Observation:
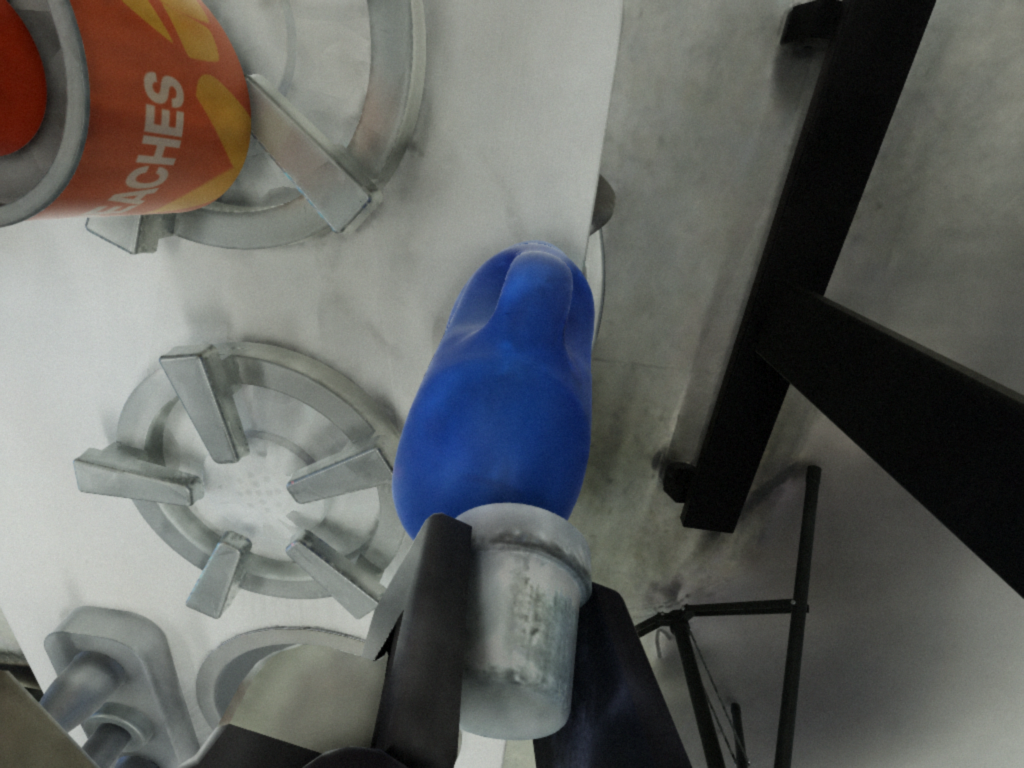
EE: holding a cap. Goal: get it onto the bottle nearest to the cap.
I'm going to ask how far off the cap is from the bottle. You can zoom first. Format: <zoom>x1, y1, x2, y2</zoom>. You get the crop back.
<zoom>340, 400, 680, 740</zoom>
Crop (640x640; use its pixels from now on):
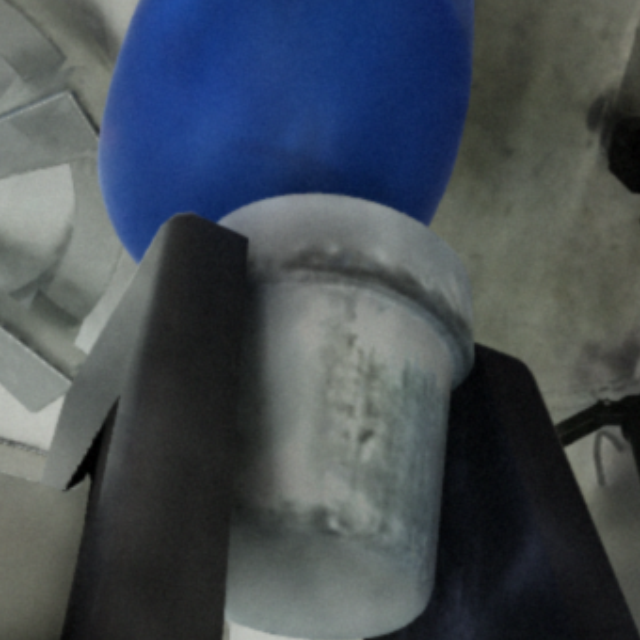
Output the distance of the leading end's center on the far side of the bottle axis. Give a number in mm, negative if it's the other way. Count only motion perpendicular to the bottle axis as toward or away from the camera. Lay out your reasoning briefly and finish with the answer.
Leading end at [330, 287], bottle at [261, 224]
Gap along the axis ≈ 4.1 mm
Pushed straight on, it lands at [334, 255]
Its miss has a component of 18.7 px to the far side
Scale that way ≈ 8.22 px/mm
Offset = 18.7 / 8.22 = 2.3 mm
Final answer: 2.3
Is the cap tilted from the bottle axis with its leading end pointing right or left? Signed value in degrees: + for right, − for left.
1
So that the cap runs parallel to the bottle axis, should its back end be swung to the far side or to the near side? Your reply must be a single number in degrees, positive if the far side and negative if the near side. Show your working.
If it were straight, the cap would be seen about 44° from end-on
It's seen about 54° from end-on
Its back end leans 54 - 44 = 10° to the far side, so its leading end points to the near side
Final answer: -10
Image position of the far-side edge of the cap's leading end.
[315, 365]
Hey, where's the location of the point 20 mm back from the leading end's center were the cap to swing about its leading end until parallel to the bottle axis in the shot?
[309, 493]
